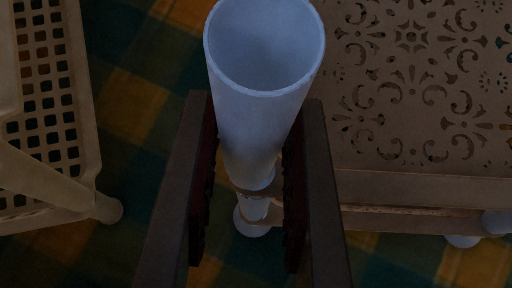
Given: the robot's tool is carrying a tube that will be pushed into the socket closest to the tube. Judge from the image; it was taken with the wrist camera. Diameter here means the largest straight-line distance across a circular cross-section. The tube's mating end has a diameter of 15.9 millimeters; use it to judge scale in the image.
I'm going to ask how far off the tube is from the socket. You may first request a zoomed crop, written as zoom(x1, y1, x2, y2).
zoom(190, 120, 290, 220)
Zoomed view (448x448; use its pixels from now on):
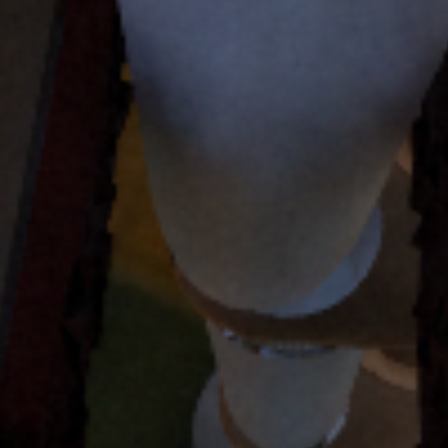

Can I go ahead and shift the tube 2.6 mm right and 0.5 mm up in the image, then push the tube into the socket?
Yes. It's already straight, so go ahead.

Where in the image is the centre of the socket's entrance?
(286, 221)

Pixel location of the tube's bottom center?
(257, 222)

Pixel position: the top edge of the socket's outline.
(286, 127)

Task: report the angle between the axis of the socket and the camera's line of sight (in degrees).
11

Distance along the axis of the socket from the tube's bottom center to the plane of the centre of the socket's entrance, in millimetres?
Hard to tell from nearly end-on: about 0 to 14 mm. A look from the side would help.

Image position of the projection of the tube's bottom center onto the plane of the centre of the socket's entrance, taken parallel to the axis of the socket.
(256, 227)
